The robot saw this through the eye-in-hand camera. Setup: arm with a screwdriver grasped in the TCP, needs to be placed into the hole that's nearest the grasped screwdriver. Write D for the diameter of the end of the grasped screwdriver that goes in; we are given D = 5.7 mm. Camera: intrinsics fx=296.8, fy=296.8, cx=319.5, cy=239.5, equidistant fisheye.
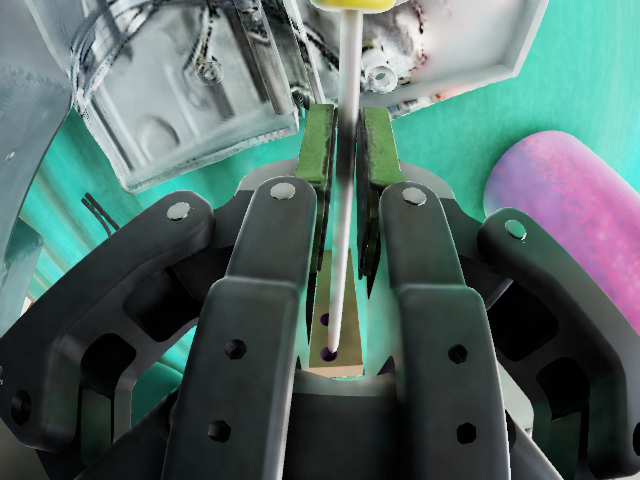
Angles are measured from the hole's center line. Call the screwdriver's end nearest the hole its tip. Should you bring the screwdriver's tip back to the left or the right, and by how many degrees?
The right, 6°

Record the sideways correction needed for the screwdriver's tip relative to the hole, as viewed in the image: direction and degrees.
Right, 6°

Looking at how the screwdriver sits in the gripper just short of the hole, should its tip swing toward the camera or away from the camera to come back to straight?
Its tip should swing 5° away from the camera.

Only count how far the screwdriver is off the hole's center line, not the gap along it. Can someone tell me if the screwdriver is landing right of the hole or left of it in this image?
It's landing right of it.

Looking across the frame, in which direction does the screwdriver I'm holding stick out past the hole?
To the right.
